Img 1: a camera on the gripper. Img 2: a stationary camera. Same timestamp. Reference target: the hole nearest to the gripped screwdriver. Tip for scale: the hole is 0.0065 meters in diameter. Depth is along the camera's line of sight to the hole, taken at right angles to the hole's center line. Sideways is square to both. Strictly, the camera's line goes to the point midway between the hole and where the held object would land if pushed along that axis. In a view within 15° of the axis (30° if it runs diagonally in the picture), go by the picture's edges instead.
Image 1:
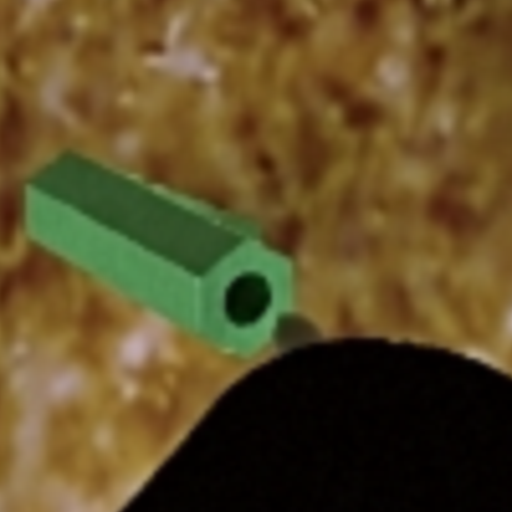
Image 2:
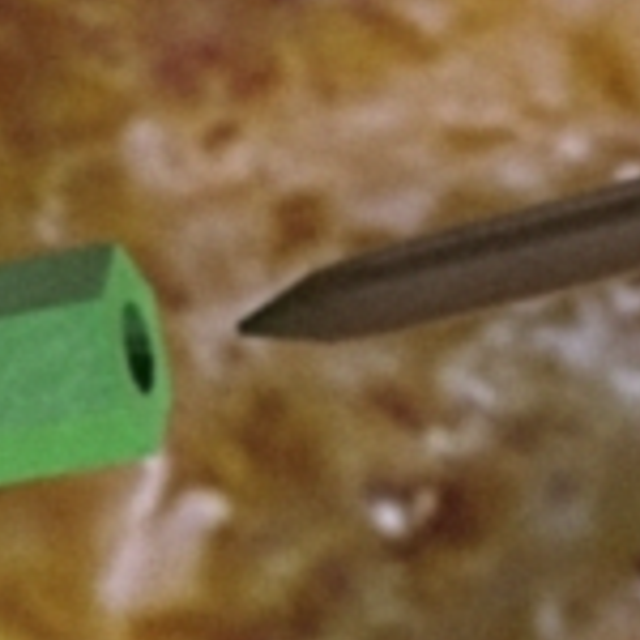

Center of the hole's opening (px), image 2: (138, 347)

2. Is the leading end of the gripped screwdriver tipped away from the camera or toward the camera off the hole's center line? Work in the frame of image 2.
Away

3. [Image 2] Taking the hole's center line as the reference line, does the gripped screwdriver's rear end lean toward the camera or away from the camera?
Toward
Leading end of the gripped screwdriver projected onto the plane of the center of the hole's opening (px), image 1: (247, 299)
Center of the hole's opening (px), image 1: (247, 299)
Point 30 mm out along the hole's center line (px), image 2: (580, 262)
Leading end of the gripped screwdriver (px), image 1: (281, 318)
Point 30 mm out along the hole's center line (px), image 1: (403, 383)
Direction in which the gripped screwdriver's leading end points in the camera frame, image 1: [-0.11, -0.10, 0.99]

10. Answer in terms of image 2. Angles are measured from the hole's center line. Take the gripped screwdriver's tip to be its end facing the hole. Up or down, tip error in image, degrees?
Down 3°
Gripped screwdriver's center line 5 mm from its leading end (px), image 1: (290, 331)
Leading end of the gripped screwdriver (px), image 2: (240, 329)
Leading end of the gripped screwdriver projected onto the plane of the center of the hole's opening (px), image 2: (138, 348)
